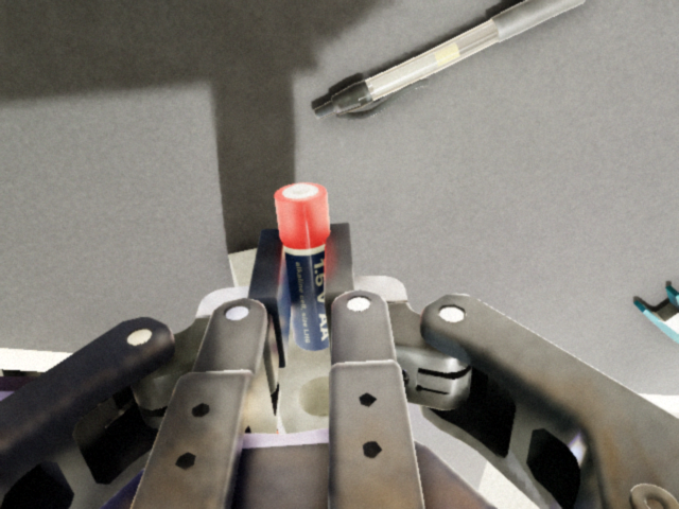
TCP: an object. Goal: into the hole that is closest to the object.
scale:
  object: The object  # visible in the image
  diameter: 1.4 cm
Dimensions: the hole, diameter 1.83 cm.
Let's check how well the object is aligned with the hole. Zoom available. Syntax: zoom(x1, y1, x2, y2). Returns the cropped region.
zoom(160, 190, 450, 480)
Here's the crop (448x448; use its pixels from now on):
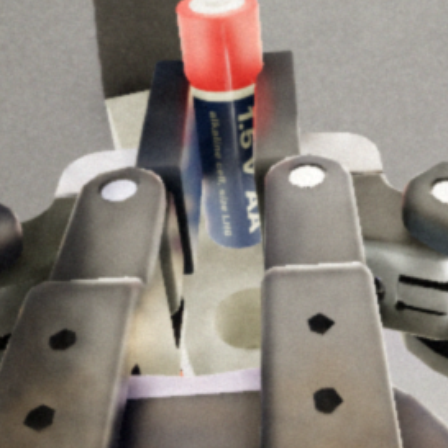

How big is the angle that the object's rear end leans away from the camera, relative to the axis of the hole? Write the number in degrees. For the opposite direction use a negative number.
1

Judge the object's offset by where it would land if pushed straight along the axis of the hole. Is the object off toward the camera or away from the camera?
toward the camera

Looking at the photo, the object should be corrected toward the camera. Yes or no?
No

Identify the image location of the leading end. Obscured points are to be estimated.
[241, 228]

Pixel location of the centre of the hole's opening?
[252, 317]

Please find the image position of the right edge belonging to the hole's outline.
[293, 312]

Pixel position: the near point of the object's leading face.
[243, 250]

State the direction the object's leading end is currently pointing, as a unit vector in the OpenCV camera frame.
[0.06, 0.87, 0.49]

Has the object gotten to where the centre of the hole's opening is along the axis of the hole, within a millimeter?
no

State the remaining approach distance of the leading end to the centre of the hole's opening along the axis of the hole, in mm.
27.8 mm

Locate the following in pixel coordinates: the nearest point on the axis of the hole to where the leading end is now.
[243, 221]

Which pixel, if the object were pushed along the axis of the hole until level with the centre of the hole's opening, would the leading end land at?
[251, 324]

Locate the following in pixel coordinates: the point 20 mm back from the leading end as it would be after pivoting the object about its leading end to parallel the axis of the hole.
[232, 147]
